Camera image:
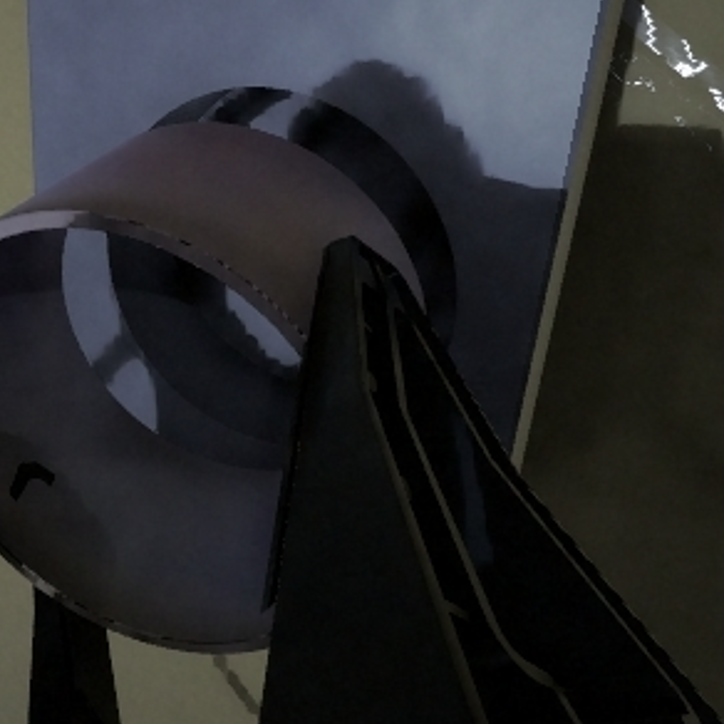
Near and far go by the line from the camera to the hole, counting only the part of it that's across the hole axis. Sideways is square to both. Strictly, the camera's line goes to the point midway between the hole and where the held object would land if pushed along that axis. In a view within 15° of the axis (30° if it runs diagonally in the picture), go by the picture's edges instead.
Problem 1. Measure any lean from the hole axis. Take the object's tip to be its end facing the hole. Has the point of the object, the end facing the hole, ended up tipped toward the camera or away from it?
Away from it

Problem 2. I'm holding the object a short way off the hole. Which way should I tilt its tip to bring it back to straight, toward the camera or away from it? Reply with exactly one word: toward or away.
toward

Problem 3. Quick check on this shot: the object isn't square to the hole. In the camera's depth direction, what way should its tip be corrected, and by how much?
Toward the camera, 2°

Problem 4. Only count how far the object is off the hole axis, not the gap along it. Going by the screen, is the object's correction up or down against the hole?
The correction is up on the screen.

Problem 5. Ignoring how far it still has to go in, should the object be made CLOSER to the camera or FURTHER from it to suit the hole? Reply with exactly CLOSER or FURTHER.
CLOSER

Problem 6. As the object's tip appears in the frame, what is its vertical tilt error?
Tip tilted up

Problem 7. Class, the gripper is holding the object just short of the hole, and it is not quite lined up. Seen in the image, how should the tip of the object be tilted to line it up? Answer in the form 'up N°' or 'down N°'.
down 7°
